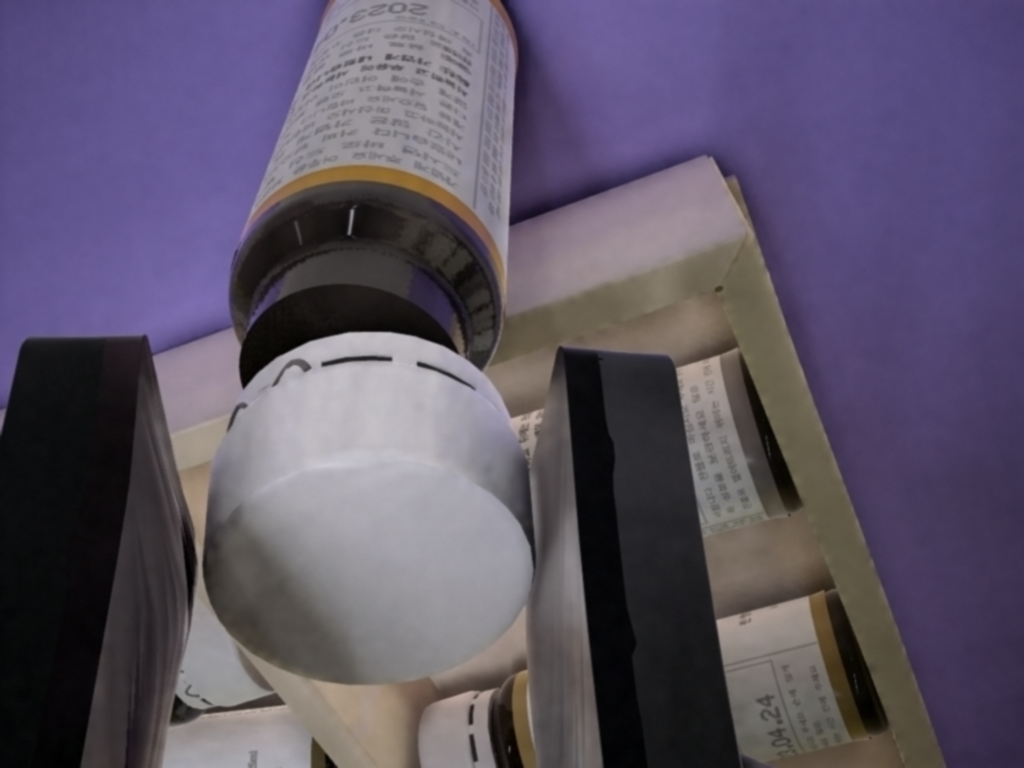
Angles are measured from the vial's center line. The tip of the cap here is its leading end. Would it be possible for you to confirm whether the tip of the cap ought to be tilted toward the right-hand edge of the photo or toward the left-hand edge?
It ought to be tilted toward the right-hand edge.

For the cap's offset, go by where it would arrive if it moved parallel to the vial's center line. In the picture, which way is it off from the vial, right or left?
right

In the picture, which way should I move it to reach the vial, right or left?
left

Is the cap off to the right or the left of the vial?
It's off to the right.

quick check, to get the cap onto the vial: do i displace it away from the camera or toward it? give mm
away from the camera, 2.6 mm

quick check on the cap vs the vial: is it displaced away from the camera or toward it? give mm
toward the camera, 2.6 mm

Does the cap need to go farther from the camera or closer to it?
Farther from the camera, by 2.6 mm.
